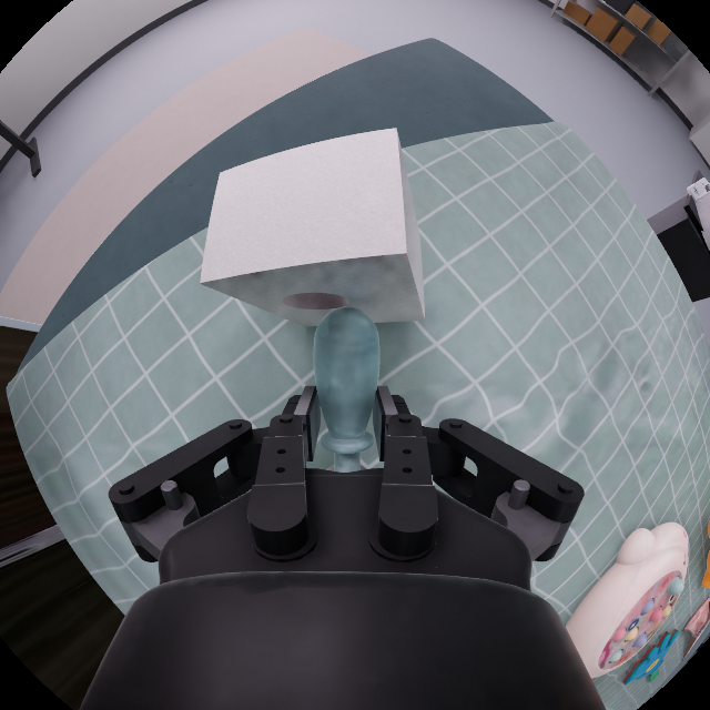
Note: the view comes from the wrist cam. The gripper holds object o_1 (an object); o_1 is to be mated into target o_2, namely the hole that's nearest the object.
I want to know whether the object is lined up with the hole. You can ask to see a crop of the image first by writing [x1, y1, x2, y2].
[250, 270, 550, 570]
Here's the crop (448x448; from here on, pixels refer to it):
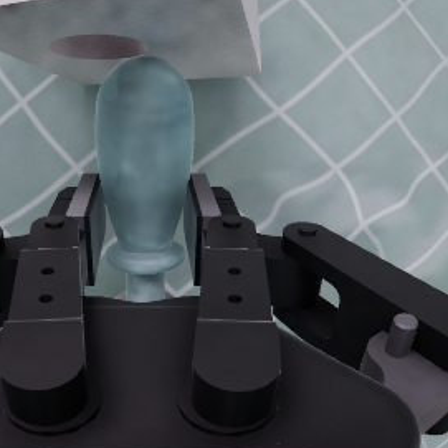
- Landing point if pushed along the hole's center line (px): (144, 48)
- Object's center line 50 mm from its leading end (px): (145, 209)
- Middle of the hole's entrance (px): (98, 48)
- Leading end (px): (144, 55)
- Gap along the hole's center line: 2.4 mm
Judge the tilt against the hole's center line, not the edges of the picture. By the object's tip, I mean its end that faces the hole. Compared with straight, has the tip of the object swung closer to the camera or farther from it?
closer
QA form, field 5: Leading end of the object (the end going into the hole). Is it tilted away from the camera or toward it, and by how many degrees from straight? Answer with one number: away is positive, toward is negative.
-9°
